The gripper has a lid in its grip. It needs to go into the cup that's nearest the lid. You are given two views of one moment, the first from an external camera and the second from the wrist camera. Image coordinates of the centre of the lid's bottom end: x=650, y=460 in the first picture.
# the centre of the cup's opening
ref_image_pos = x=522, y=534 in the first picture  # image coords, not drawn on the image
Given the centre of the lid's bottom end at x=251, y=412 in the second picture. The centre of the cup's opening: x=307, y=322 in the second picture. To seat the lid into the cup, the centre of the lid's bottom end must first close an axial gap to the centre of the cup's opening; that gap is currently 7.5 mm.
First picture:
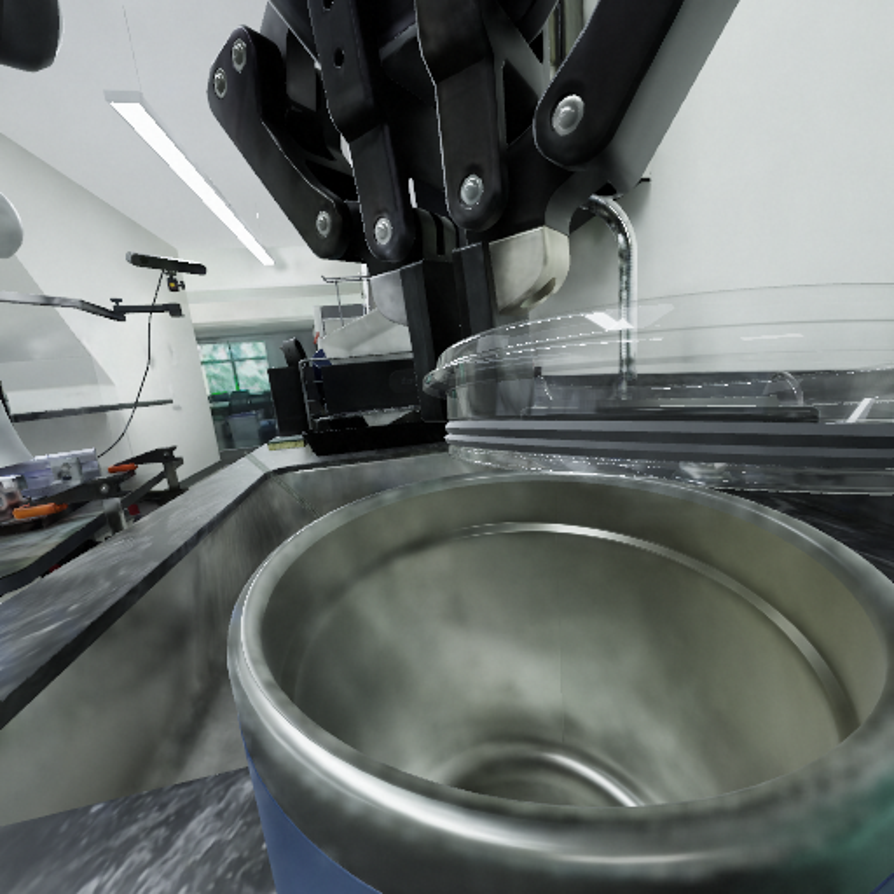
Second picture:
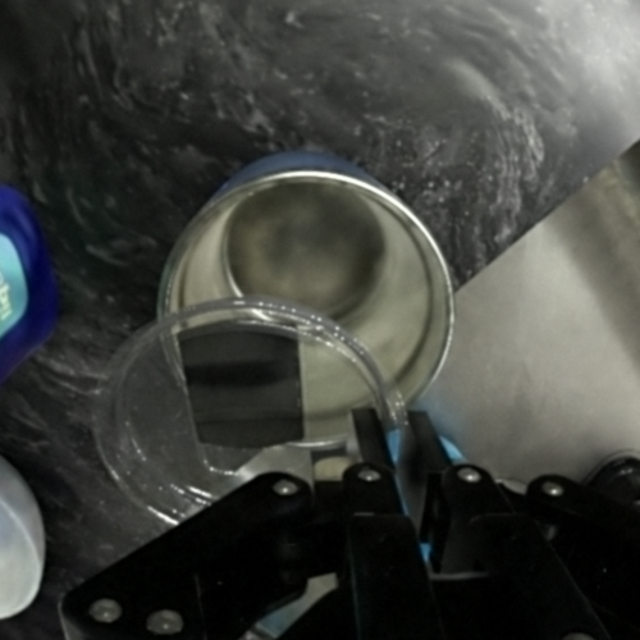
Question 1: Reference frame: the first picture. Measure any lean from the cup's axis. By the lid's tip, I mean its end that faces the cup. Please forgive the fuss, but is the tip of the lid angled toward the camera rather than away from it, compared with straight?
Yes
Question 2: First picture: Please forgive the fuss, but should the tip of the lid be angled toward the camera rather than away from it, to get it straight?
No
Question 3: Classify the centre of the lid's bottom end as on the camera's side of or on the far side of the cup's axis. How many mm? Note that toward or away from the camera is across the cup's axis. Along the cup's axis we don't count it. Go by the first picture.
far side, 22 mm
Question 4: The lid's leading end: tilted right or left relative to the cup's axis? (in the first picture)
left
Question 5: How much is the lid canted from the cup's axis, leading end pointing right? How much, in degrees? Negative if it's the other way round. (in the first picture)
-3
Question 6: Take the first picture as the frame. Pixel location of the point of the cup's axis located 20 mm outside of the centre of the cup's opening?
x=516, y=418
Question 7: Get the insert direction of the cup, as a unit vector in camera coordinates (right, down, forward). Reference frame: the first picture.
[0.09, 0.98, 0.19]
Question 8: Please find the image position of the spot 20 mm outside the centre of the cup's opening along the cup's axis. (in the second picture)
x=309, y=347
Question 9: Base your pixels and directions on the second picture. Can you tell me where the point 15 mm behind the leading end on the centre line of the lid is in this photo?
x=247, y=445
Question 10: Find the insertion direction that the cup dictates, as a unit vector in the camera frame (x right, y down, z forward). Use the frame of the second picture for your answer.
[0.01, -0.47, 0.88]
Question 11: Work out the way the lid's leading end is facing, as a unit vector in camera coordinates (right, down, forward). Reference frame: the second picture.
[0.03, -0.62, 0.79]
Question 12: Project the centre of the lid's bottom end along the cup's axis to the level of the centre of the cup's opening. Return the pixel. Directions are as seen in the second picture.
x=252, y=400
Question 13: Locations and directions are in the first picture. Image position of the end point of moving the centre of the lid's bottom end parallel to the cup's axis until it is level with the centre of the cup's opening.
x=649, y=496
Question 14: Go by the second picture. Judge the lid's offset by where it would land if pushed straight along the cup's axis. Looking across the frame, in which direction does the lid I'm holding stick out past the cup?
To the left.
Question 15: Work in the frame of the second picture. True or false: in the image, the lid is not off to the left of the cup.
False
